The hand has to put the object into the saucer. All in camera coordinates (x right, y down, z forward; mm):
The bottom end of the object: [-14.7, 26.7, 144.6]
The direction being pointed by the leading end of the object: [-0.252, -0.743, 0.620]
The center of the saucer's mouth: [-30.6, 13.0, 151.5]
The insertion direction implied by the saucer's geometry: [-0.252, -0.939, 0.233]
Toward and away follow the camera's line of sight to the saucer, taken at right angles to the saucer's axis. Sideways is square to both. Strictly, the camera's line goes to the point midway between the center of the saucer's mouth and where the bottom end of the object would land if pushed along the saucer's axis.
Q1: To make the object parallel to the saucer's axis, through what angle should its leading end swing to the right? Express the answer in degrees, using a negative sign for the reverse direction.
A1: -1

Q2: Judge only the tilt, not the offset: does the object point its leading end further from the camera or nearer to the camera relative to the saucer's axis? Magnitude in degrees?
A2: 25° further

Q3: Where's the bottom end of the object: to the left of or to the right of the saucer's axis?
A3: Right

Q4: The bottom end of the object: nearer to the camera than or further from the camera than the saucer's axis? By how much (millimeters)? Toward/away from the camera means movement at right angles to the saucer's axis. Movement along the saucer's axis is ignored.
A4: 4.8 mm nearer
